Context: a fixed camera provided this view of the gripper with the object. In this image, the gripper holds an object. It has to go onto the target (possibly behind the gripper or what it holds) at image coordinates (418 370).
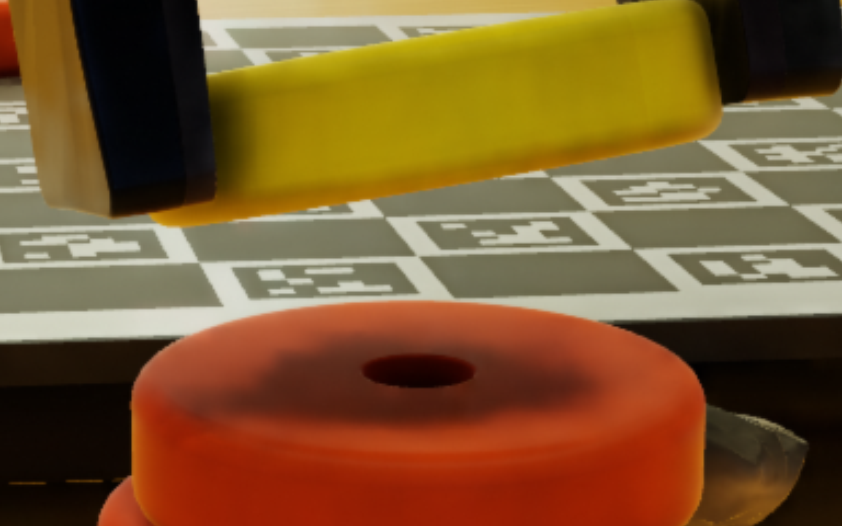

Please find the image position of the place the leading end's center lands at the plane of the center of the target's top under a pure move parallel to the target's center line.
(435, 375)

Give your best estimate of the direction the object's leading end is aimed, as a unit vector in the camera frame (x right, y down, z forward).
[0.17, 0.98, 0.07]

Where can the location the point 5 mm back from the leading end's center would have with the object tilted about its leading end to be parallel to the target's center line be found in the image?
(438, 107)

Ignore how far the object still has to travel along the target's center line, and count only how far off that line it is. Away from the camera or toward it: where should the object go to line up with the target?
Away from it

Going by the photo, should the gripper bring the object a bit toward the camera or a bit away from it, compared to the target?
A bit away from the camera, 1.1 mm.

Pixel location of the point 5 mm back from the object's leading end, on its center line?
(424, 106)

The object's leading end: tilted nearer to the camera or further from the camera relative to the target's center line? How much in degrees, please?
13° nearer

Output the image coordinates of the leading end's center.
(437, 182)

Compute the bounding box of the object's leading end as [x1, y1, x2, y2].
[150, 134, 726, 232]

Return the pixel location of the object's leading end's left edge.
(150, 231)

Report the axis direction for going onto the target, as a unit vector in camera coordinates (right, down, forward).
[-0.01, 0.96, 0.30]
